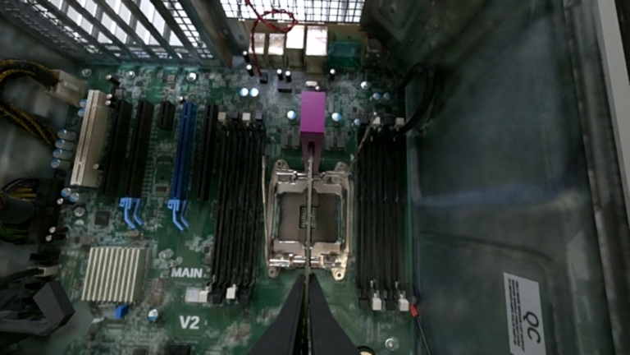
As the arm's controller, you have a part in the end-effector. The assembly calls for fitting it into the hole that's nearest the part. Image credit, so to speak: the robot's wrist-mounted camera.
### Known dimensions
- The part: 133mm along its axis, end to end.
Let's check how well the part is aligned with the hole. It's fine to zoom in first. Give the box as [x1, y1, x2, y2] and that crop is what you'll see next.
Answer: [140, 45, 450, 355]
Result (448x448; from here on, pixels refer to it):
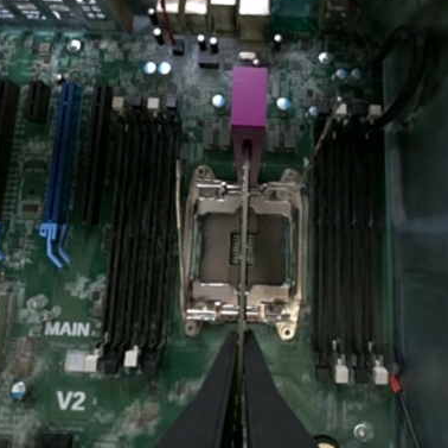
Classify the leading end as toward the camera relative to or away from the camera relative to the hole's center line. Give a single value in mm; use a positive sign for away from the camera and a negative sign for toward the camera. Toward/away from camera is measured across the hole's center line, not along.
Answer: -2.7
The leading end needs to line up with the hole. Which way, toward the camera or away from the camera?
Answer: away
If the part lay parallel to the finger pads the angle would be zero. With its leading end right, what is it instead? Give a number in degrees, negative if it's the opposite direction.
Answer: 1
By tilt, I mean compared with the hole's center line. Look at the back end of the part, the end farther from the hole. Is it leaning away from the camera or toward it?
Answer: Toward it
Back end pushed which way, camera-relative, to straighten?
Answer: Away from the camera.
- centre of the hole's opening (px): (247, 151)
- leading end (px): (246, 164)
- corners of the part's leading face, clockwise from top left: (244, 147), (248, 147), (248, 179), (245, 179)
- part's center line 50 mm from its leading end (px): (242, 299)
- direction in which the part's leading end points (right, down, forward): [0.02, -0.95, 0.32]
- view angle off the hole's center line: 74°
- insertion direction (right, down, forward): [0.04, -0.99, 0.16]
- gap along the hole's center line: 6.1 mm
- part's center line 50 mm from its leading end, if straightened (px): (241, 297)
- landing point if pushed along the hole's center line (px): (247, 149)
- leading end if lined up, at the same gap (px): (246, 166)
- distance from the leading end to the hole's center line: 2.7 mm
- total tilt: 10°
